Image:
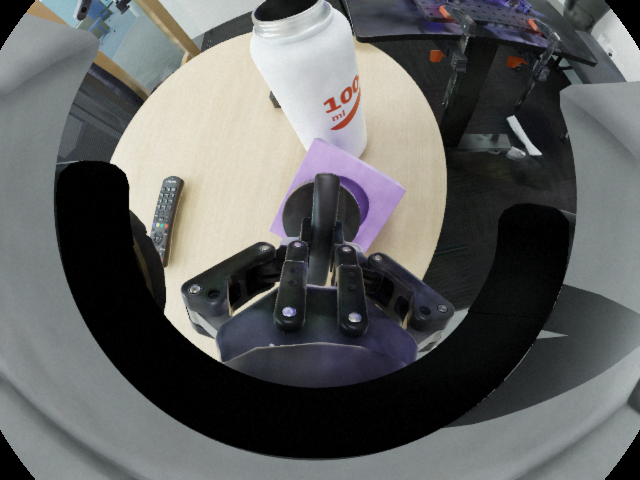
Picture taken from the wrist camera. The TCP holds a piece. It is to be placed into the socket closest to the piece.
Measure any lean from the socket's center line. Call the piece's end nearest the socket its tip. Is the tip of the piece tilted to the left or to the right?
The tip is tilted to the left.

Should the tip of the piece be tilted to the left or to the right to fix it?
The tip should be tilted to the right.
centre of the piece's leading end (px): (321,213)
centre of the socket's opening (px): (334,210)
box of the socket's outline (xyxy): [299, 175, 370, 243]
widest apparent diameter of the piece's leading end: 73 px
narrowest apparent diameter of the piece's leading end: 69 px
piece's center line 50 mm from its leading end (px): (321,233)
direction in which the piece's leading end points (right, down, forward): [0.01, -0.41, 0.91]

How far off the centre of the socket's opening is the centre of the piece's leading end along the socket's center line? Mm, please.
Can't tell exactly from this far: roughly 0 to 26 mm. A closer look would settle it.
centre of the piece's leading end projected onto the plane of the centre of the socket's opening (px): (323,208)
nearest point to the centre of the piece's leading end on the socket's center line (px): (333,214)
